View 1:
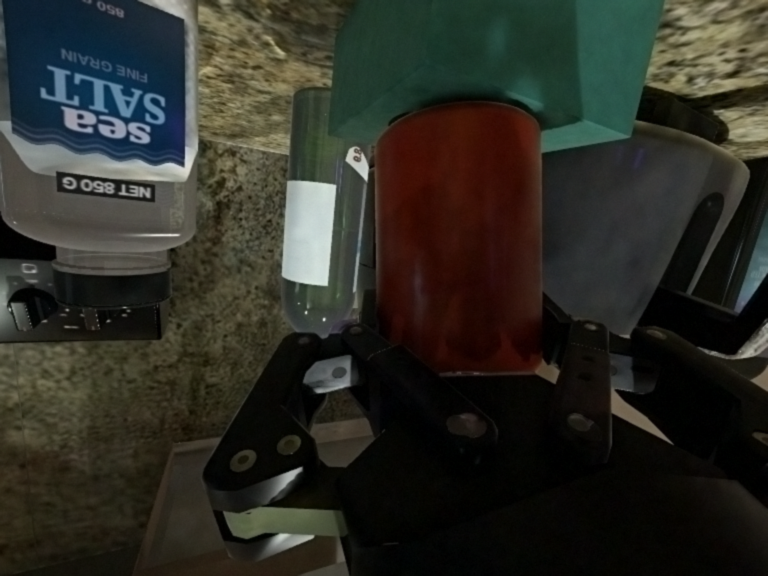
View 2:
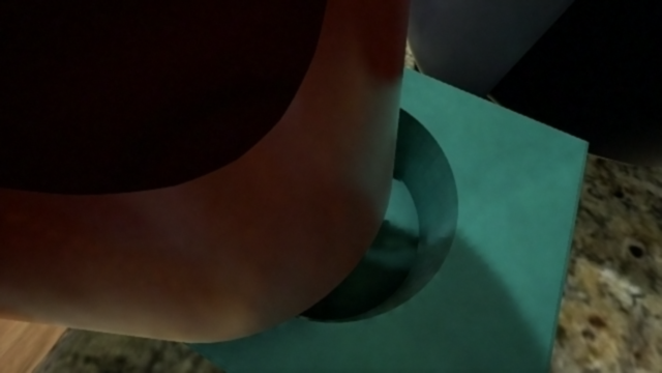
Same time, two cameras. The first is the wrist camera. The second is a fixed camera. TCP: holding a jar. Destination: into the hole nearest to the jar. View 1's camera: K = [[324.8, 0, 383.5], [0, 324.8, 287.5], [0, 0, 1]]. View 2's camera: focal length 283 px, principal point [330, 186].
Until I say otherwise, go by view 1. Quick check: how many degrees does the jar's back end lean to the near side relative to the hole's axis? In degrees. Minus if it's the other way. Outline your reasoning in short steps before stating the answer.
If it were straight, the jar would be seen about 76° from end-on
It's seen about 67° from end-on
Its back end leans 76 - 67 = 9° to the near side, so its leading end points to the far side
Answer: +9
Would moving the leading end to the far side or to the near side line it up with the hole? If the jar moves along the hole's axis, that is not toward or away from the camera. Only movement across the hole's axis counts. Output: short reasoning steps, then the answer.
View 1: leading end at [453, 140], hole at [458, 133]
View 2: leading end at [245, 181], hole at [333, 183]
Let g be the gap along the axis, d the offset away from view 1's camera, and s the offset to the right in view 1
s ≈ -1.7 mm
In view 1 it looks 2.8 mm out along the axis: 0.97 g + 0.26 d = 2.8
In view 2 it looks -22.0 mm across the axis (right is positive): 0.98 d - 0.21 s = -22.0
Solving: g = 9.0 mm, d = -22.8 mm
Answer: Far side
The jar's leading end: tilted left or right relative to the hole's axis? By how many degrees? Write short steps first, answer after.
Leading end at [453, 140]
50 mm back along its center line: [454, 250]
If it were straight, that would be at [436, 250]
The difference has a component of 17.2 px right
At about 2.15 px/mm, that's 17.2 / 2.15 = 8.0 mm
Its back end leans asin(8.0 / 50) = 9° that way, so its leading end points left
Answer: Left, 9°
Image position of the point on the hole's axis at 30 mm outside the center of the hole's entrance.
[448, 193]
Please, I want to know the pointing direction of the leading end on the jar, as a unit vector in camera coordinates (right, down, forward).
[-0.01, -1.00, -0.02]
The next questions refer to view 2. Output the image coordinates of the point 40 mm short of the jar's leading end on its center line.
[133, 18]
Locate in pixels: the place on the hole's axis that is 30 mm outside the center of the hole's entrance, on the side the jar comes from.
[340, 119]
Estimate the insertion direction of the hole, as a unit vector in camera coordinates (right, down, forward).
[-0.04, 0.41, 0.91]
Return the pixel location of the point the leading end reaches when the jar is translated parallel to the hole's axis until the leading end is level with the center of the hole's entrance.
[253, 195]
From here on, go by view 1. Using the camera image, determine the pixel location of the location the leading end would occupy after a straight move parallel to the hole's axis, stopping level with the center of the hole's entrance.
[456, 119]
